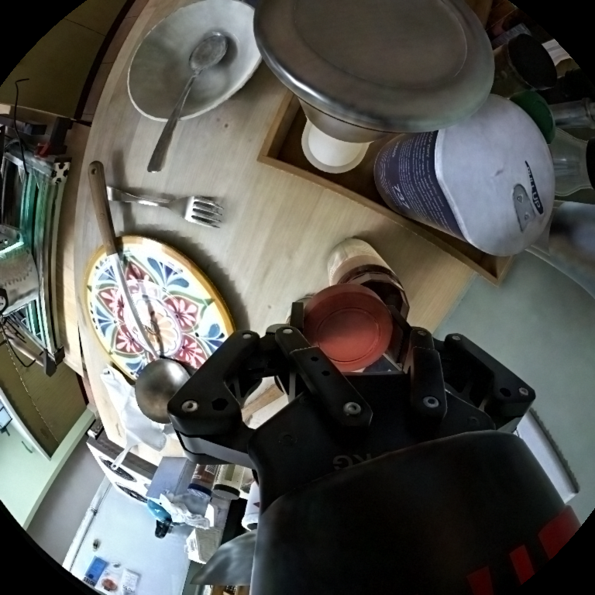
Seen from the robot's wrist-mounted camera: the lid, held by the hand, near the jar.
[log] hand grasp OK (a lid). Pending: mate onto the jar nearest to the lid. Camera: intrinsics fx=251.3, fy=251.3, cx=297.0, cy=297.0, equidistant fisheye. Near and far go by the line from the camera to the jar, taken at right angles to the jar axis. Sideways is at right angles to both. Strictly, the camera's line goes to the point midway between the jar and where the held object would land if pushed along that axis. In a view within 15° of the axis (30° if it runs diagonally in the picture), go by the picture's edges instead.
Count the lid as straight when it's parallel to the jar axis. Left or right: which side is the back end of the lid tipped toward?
Right
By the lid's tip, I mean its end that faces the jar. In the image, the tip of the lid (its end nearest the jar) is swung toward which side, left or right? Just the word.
left
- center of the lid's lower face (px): (344, 324)
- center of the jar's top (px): (374, 313)
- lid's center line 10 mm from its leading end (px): (347, 332)
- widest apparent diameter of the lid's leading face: 87 px
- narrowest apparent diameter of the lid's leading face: 75 px
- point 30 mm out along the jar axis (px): (384, 339)
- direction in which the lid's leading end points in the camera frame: [0.00, -0.40, 0.91]
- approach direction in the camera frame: [0.08, -0.43, 0.90]
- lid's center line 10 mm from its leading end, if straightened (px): (345, 333)
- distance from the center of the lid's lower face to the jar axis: 21.3 mm
